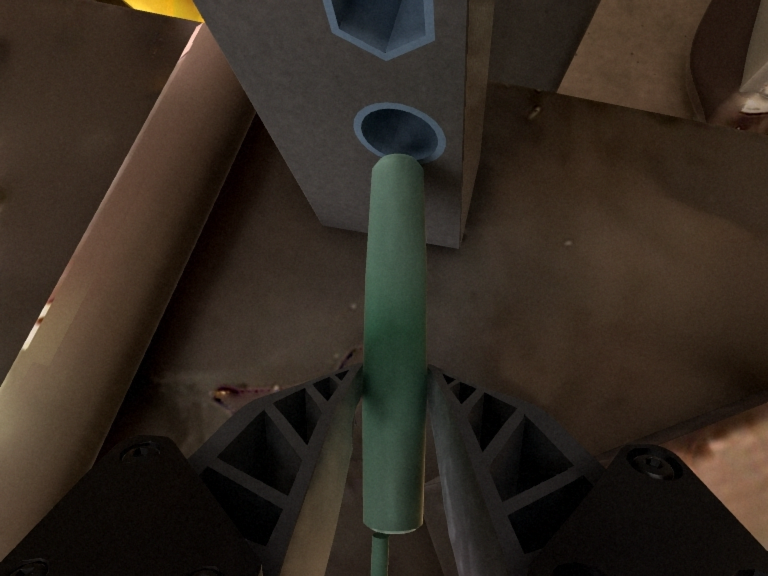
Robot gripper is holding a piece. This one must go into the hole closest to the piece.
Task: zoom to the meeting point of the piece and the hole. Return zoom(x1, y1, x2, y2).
zoom(150, 80, 510, 440)
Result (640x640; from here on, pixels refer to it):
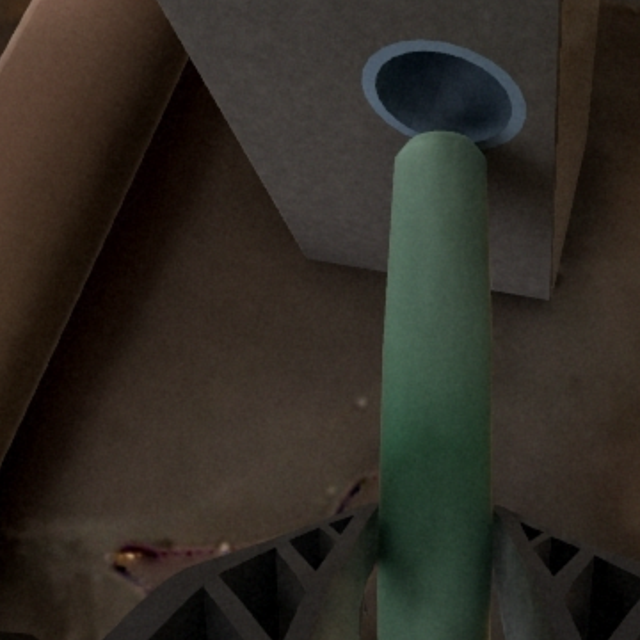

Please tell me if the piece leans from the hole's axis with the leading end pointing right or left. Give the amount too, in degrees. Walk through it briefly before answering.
Leading end at (440, 140)
50 mm back along its center line: (434, 468)
If it were straight, that would be at (353, 452)
The difference has a component of 85.1 px right
At about 7.2 px/mm, that's 85.1 / 7.2 = 11.8 mm
Its rear end leans asin(11.8 / 50) = 14° that way, so its leading end points left
Answer: 14 deg left

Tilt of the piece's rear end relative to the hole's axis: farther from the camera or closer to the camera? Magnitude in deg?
5 deg farther

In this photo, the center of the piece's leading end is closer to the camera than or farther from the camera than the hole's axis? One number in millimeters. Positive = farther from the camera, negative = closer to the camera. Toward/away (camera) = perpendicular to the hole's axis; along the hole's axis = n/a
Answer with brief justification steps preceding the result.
Leading end at (440, 140), hole at (443, 100)
Gap along the axis ≈ 0.9 mm
Pushed straight in, it lands at (442, 136)
Its miss has a component of 34.4 px farther from the camera
Scale that way ≈ 3.94 px/mm
Offset = 34.4 / 3.94 = 8.7 mm
Answer: 8.7

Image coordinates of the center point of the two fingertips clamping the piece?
(435, 518)

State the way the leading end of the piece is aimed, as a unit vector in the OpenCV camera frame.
[0.02, -0.98, 0.18]

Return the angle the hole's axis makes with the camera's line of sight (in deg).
55
